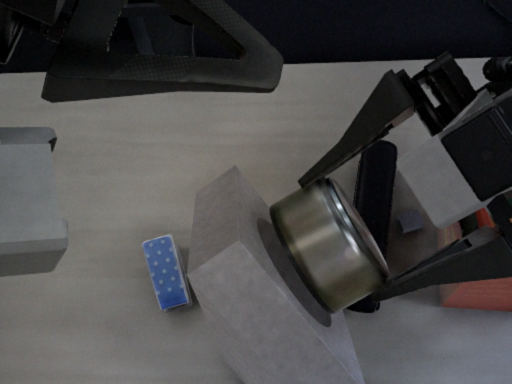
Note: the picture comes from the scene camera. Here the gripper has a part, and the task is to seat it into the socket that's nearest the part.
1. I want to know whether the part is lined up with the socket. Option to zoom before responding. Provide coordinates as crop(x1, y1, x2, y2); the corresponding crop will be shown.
crop(220, 130, 460, 370)
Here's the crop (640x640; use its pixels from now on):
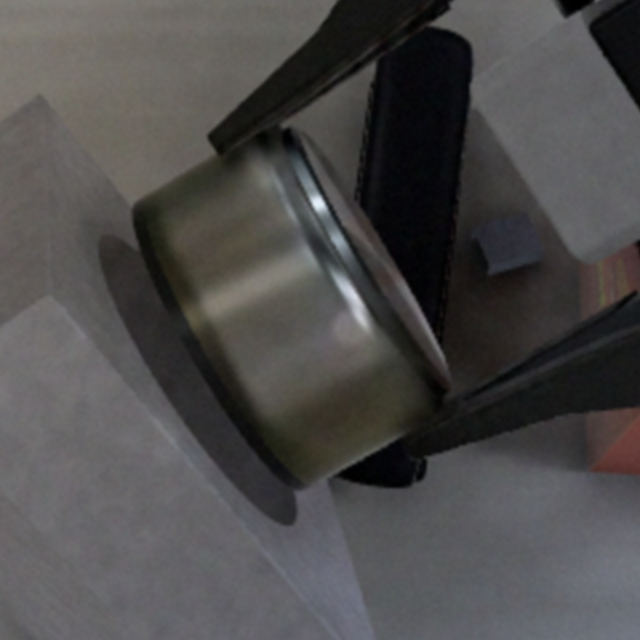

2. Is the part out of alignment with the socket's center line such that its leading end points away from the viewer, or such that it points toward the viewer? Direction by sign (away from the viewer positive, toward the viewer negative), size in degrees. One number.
-0.3

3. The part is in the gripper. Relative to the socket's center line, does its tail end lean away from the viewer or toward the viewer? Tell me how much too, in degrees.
away, 0.3°

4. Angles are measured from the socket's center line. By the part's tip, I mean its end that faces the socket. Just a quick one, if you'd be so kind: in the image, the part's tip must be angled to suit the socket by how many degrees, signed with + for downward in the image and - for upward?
+3.5°

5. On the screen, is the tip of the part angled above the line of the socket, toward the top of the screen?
Yes

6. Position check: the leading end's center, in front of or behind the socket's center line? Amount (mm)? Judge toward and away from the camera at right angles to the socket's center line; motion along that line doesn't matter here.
Hard to tell from this view: probably between 3.0 mm behind and 15.0 mm behind. I'd look again from closer, or from another side.

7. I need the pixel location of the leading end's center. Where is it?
x=220, y=343

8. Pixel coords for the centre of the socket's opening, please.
x=199, y=376

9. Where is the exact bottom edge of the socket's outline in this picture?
x=295, y=522

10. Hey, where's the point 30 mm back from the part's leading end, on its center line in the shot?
x=342, y=272

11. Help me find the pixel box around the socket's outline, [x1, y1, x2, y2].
[98, 234, 297, 525]

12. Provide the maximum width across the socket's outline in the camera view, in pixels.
344 px

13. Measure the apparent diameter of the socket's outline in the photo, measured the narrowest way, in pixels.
71 px

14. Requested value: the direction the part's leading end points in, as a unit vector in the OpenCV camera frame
[-0.84, 0.51, 0.19]

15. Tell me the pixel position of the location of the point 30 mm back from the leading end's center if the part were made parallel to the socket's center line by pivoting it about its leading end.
x=337, y=265

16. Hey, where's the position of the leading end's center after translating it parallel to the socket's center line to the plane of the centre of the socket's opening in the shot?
x=196, y=359
